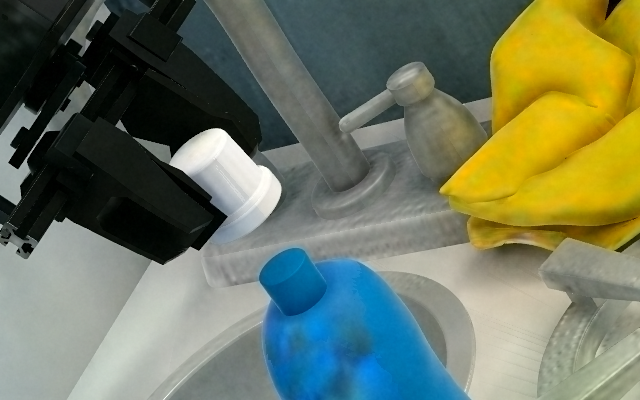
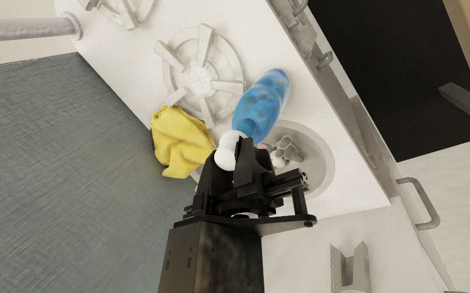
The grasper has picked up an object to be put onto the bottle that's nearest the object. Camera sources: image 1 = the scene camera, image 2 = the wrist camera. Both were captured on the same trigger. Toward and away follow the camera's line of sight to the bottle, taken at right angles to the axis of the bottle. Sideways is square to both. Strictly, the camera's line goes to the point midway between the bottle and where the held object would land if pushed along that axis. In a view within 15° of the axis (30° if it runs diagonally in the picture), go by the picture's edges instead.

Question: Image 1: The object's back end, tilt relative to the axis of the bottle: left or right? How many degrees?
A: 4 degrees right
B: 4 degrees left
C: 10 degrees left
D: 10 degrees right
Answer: B
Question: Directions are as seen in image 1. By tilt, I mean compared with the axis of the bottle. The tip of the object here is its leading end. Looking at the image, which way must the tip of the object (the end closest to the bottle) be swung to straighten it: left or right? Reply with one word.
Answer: left
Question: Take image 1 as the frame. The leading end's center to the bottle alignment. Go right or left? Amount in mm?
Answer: Left, 0.3 mm
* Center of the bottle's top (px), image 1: (281, 265)
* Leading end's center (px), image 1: (244, 211)
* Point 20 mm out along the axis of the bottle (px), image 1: (244, 213)
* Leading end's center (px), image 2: (236, 143)
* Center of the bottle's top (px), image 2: (244, 131)
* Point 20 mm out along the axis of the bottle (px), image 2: (236, 143)
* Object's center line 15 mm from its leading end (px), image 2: (230, 154)
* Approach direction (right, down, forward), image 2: [0.35, -0.51, 0.78]
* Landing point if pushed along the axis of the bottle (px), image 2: (244, 132)
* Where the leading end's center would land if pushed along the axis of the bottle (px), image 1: (281, 264)
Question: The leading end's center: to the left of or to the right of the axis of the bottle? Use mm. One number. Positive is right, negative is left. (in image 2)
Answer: -0.1
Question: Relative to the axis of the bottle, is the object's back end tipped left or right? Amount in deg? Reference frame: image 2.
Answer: Right, 4 degrees
